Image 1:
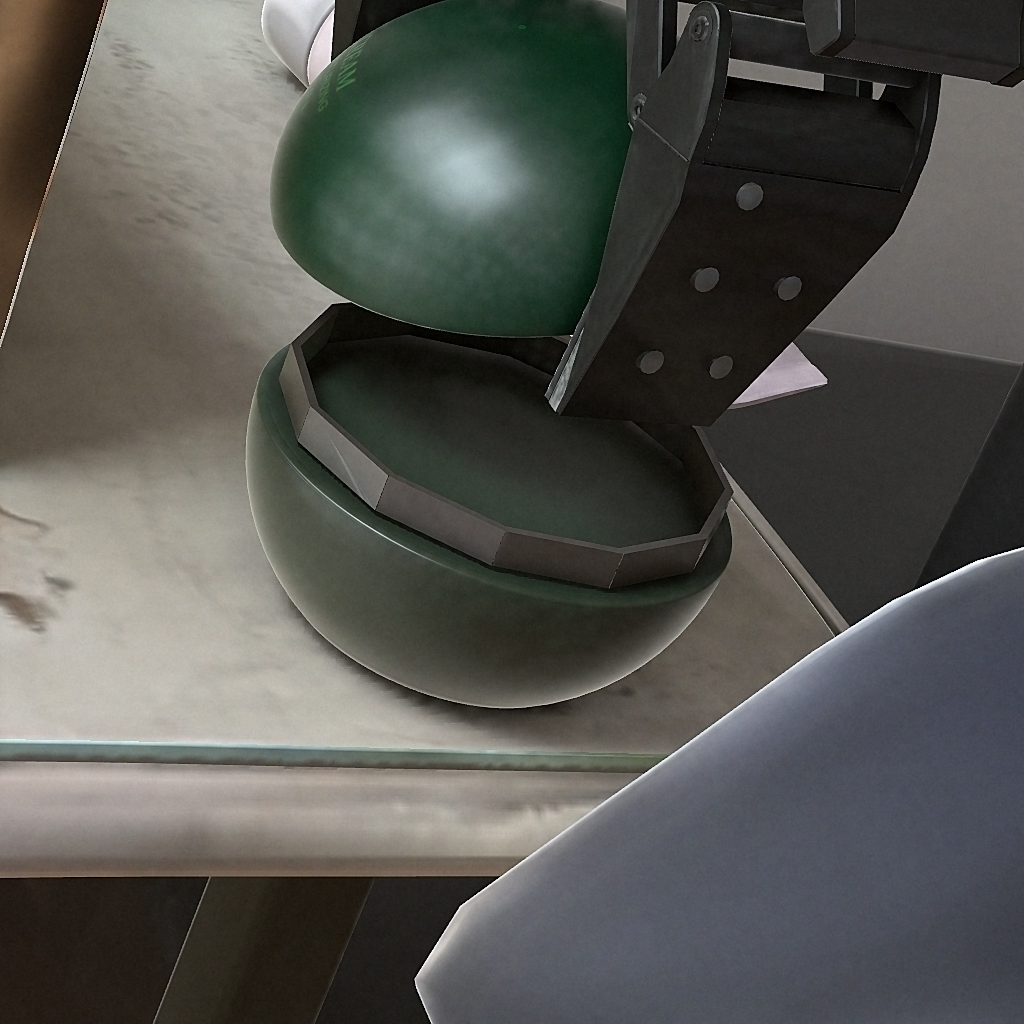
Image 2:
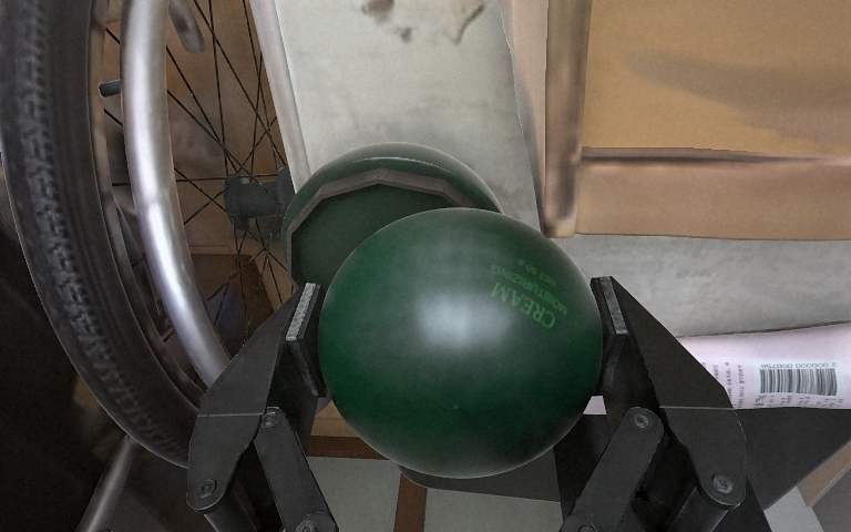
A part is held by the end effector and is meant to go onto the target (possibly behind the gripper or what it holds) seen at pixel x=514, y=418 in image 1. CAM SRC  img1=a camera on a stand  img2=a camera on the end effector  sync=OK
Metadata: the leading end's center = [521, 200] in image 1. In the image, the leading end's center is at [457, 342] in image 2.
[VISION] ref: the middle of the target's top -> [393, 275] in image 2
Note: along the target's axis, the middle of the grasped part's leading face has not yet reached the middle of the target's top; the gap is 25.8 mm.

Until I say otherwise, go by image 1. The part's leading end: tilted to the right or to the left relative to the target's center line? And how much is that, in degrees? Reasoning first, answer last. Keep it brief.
Leading end at [521, 200]
20 mm back along its center line: [522, 83]
If it were straight, that would be at [567, 82]
The difference has a component of 41.4 px to the left
At about 6.8 px/mm, that's 41.4 / 6.8 = 6.1 mm
Its tail end leans asin(6.1 / 20) = 18° that way, so its leading end points to the right
Final answer: right, 18 degrees
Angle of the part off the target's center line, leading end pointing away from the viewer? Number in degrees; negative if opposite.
12
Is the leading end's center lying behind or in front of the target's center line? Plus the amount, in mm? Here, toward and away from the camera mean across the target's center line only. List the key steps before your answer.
Image 1: leading end at [521, 200], target at [514, 418]
Image 2: leading end at [457, 342], target at [393, 275]
Let g be the gap along the axis, d the offset away from image 1's camera, and s the offset to the right in image 1
s ≈ -11.1 mm
In image 1 it looks 30.9 mm out along the axis: 0.9 g + 0.43 d + 0.01 s = 30.9
In image 2 it looks 20.6 mm across the axis (right is positive): 0.93 d - 0.37 s = 20.6
Solving: g = 26.0 mm, d = 17.7 mm
Final answer: behind, 17.7 mm
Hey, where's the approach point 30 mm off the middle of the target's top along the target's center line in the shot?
[584, 245]
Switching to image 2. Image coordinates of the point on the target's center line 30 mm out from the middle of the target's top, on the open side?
[379, 349]
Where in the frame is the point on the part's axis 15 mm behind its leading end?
[456, 371]
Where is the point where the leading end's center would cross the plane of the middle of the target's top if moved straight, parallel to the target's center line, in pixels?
[459, 279]
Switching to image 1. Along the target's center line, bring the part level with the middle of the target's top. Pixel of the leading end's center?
[465, 345]
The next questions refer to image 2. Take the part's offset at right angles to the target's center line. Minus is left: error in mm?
20.9 mm
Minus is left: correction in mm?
-20.9 mm
